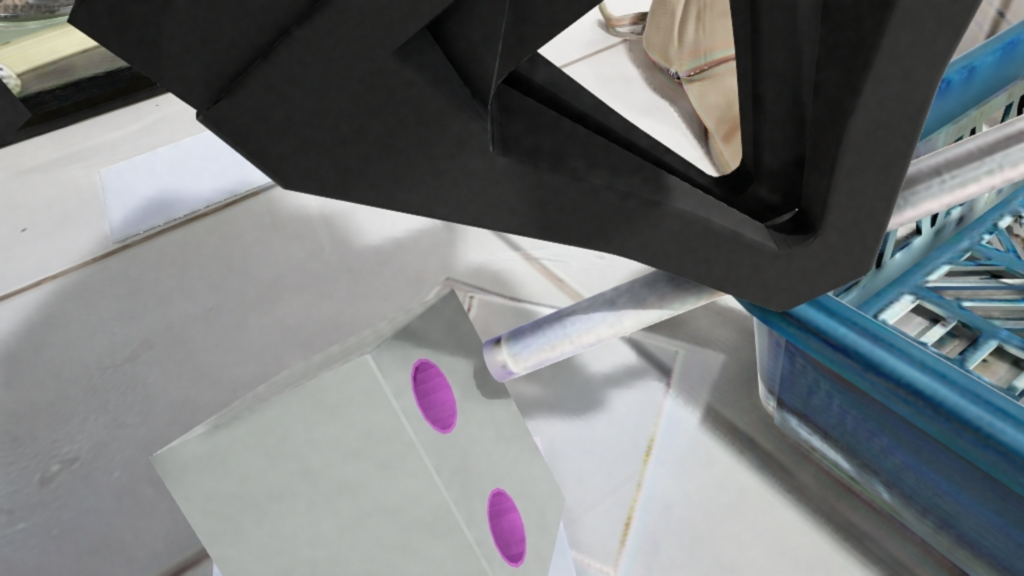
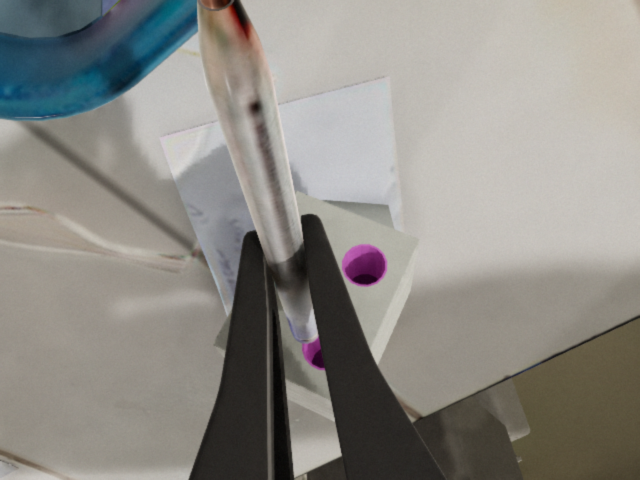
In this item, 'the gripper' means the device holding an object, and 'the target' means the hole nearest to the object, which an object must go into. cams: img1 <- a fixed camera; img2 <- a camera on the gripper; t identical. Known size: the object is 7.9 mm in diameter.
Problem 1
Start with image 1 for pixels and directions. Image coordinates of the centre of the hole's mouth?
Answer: [435, 395]

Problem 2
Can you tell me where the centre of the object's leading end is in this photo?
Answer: [494, 361]

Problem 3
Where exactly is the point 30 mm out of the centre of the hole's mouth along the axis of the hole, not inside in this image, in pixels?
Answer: [591, 328]

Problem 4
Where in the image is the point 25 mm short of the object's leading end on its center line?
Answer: [626, 307]

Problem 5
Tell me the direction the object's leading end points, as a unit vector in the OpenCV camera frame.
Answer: [-0.87, 0.39, 0.31]

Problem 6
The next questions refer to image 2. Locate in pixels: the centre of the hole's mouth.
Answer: [325, 346]

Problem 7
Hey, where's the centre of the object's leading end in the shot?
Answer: [305, 329]

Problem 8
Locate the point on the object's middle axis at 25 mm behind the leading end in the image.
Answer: [297, 300]

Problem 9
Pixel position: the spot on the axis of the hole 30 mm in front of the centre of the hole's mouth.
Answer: [317, 316]

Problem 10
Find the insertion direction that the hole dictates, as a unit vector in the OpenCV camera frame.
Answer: [0.07, 0.39, 0.92]

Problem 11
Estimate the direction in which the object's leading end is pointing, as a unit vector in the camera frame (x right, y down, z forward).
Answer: [0.06, 0.41, 0.91]

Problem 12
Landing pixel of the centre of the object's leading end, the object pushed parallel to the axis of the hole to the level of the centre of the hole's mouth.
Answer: [309, 339]

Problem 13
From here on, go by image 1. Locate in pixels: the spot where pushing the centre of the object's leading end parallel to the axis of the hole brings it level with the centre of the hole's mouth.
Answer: [444, 383]

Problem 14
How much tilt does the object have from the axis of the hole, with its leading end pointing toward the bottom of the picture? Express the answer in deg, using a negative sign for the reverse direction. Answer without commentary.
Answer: -1

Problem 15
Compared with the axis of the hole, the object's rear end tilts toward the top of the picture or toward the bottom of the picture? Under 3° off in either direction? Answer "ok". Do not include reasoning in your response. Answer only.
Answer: ok

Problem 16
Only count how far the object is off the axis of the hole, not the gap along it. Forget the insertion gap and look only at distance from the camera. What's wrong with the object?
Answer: Too far from the camera.

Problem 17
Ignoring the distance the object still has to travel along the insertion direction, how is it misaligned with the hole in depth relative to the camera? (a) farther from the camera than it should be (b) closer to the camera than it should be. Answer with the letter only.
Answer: a

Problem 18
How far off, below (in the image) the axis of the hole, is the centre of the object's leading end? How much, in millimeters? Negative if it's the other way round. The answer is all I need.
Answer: -1.3

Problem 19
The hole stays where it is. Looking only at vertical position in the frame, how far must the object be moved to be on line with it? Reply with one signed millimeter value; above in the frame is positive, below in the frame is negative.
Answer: -1.3 mm
